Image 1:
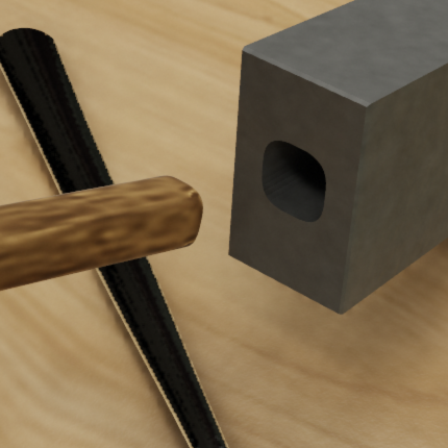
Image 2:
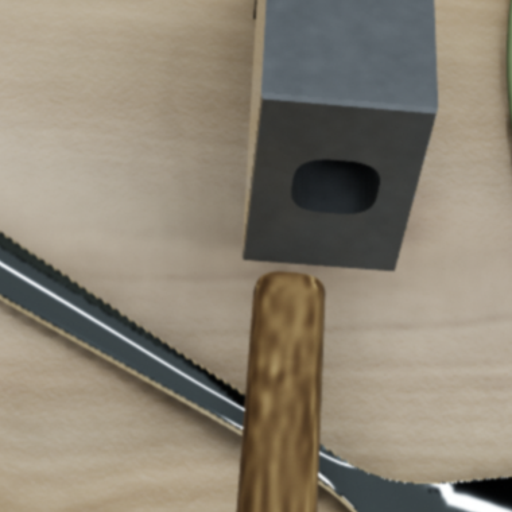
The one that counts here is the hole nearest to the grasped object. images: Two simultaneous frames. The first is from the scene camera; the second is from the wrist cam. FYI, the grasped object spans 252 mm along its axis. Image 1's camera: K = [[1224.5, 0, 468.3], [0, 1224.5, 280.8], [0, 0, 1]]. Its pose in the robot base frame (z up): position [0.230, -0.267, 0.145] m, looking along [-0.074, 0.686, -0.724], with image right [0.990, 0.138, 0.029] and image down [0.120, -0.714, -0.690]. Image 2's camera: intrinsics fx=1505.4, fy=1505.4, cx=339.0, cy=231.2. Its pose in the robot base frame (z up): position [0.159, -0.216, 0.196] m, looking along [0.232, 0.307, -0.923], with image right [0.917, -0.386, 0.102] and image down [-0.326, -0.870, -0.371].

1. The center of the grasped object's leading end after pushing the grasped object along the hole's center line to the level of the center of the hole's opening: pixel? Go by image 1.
[263, 165]
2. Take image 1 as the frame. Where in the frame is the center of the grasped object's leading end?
[179, 210]
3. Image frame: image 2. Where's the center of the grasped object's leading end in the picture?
[289, 294]
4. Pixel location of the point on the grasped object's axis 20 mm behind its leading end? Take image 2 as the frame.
[280, 442]
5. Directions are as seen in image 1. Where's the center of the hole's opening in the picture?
[293, 181]
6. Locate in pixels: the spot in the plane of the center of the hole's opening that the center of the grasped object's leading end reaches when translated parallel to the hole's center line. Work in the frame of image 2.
[293, 183]
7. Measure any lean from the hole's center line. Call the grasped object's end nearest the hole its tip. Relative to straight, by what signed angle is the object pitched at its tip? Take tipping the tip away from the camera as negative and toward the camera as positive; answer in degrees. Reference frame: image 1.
-9°
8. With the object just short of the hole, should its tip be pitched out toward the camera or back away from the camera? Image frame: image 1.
Out toward the camera
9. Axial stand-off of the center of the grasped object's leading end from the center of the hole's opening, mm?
14 mm
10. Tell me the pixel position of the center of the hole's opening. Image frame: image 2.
[335, 187]
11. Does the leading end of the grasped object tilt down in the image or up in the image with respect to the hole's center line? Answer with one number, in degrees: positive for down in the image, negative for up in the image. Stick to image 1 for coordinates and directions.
+11
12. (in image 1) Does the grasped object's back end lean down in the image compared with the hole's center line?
no
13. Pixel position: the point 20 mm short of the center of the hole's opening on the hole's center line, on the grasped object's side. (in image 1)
[175, 248]
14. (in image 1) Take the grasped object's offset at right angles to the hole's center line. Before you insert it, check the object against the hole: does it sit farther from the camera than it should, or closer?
Farther
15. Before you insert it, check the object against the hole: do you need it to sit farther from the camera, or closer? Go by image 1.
Closer
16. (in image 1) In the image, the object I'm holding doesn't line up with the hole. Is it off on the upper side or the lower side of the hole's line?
upper
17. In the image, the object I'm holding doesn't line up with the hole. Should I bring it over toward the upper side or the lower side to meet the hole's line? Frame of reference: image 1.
lower
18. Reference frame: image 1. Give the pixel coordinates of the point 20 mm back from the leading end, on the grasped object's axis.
[37, 241]
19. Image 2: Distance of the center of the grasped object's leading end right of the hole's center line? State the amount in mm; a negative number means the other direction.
-5
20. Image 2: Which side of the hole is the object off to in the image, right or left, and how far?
Left, 5 mm
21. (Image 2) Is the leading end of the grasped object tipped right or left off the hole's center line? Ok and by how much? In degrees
right, 1 degree
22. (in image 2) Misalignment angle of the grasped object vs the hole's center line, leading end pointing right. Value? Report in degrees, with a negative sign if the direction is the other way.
+1
